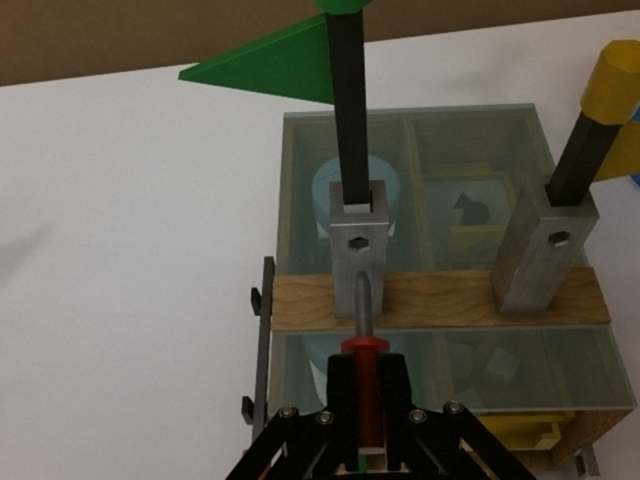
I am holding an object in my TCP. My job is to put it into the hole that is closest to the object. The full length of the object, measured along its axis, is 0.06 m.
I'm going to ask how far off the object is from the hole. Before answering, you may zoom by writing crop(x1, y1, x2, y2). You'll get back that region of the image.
crop(270, 220, 400, 350)
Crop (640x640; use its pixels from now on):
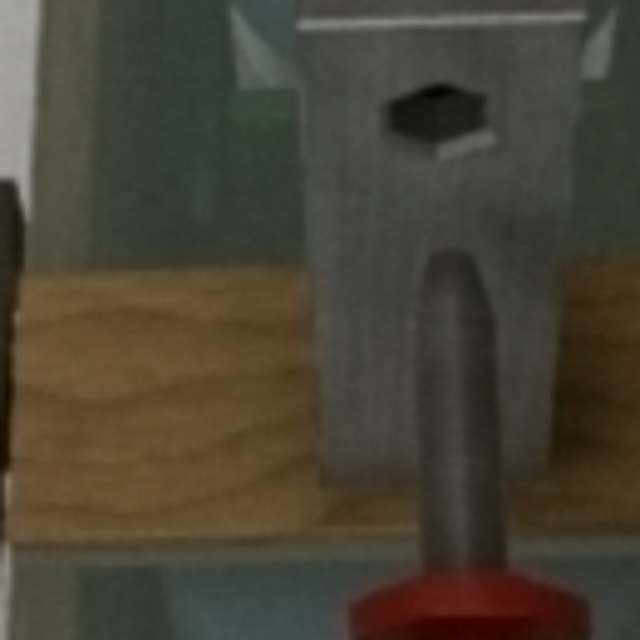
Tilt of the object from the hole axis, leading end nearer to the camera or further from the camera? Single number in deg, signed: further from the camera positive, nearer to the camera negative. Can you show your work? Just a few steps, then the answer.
If it were straight, the object would be seen about 57° from end-on
It's seen about 63° from end-on
Its rear end leans 63 - 57 = 6° further from the camera, so its leading end points nearer to the camera
Answer: -6
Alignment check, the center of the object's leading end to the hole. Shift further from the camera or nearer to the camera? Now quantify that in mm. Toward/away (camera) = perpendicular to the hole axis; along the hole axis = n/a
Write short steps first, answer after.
Leading end at (450, 256), hole at (439, 121)
Gap along the axis ≈ 8.4 mm
Pushed straight in, it lands at (444, 160)
Its miss has a component of 39.2 px further from the camera
Scale that way ≈ 7.86 px/mm
Offset = 39.2 / 7.86 = 5.0 mm
Answer: nearer, 5.0 mm
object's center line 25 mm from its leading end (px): (465, 587)
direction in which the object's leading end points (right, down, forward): [0.00, -0.86, 0.51]
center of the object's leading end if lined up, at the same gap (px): (444, 218)
